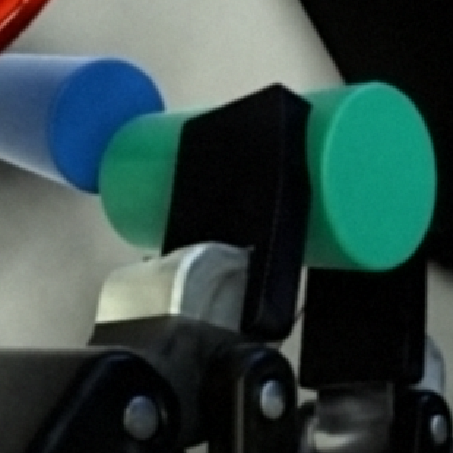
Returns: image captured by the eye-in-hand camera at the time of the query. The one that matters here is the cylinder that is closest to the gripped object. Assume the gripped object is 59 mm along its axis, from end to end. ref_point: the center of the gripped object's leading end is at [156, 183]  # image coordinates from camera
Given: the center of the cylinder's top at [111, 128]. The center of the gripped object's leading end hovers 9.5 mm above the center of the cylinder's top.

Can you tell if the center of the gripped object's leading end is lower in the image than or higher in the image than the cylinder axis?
Lower
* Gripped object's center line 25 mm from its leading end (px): [237, 182]
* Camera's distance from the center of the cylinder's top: 16.0 cm
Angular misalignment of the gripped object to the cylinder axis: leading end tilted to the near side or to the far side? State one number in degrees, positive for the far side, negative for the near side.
-1
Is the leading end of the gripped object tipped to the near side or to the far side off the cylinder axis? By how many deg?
1° to the near side
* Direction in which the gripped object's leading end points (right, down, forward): [-0.71, 0.13, 0.69]
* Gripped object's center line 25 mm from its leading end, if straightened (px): [230, 204]
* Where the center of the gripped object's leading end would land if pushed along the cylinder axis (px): [133, 176]
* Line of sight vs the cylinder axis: 30°
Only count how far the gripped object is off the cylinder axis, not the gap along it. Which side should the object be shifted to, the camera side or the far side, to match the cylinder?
The camera side, 8.5 mm.
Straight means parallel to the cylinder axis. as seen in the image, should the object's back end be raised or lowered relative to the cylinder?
it should be lowered.
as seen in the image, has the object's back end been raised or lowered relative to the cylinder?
it's been raised.
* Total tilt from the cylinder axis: 10°
